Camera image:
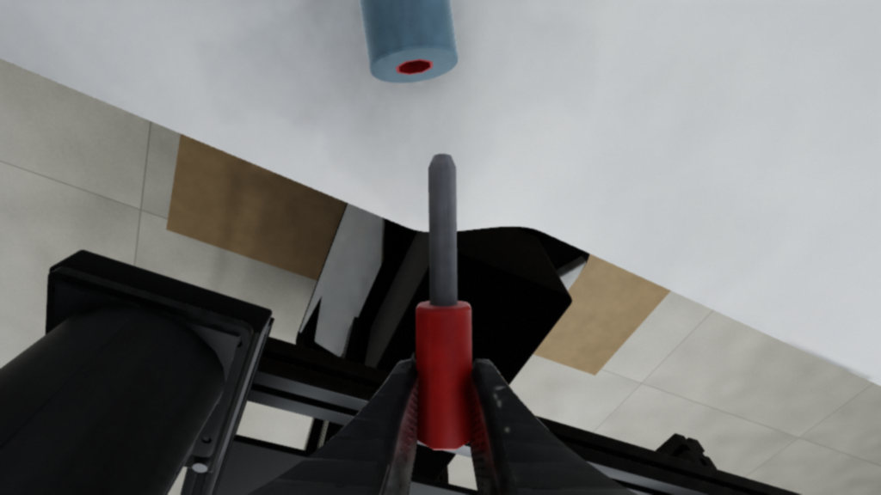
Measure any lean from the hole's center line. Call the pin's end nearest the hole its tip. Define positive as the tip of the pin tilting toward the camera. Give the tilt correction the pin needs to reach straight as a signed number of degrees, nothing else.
4
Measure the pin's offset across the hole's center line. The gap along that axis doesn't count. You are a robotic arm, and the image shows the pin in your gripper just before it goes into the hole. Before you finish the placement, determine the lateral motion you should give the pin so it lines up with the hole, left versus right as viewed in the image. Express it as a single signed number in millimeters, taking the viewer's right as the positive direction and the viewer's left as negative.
-4.3 mm
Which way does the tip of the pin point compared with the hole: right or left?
Right
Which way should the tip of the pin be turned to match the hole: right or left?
Left
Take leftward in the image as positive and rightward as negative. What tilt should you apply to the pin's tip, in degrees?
8°
